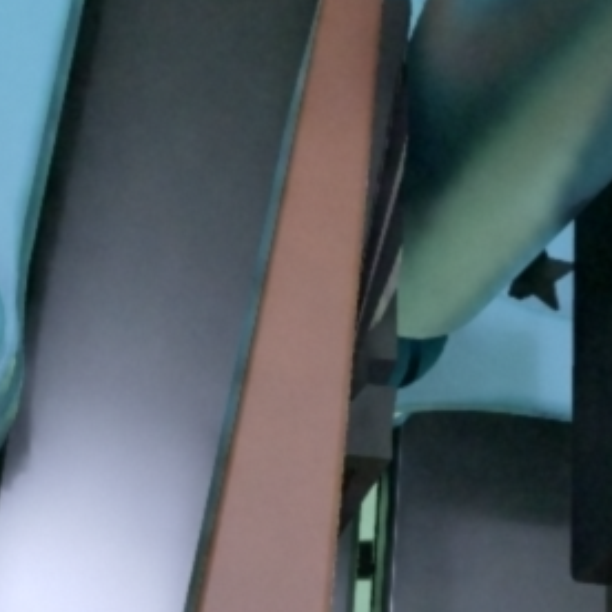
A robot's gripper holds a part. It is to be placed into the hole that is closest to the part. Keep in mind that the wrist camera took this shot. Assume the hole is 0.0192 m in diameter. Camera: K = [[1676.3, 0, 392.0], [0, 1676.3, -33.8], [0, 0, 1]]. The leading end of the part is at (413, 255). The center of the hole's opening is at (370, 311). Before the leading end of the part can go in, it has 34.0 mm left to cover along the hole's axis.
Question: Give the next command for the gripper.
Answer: Move the part 0.001 m right and 0.003 m up in the image. Then push it straight in.

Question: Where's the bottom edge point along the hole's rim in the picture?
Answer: (370, 393)

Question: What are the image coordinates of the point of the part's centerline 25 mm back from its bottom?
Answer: (464, 178)

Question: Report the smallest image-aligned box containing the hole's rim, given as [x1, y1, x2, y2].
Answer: [290, 232, 449, 392]

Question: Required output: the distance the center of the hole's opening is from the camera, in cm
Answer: 20.6 cm

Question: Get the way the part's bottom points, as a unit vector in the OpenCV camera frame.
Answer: [-0.17, 0.42, 0.89]

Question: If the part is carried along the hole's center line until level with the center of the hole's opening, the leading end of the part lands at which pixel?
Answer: (360, 336)

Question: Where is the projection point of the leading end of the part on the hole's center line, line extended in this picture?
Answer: (425, 225)

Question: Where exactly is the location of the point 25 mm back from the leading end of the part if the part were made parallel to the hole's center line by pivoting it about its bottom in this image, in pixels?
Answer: (466, 174)

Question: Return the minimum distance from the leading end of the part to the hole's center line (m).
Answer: 0.003
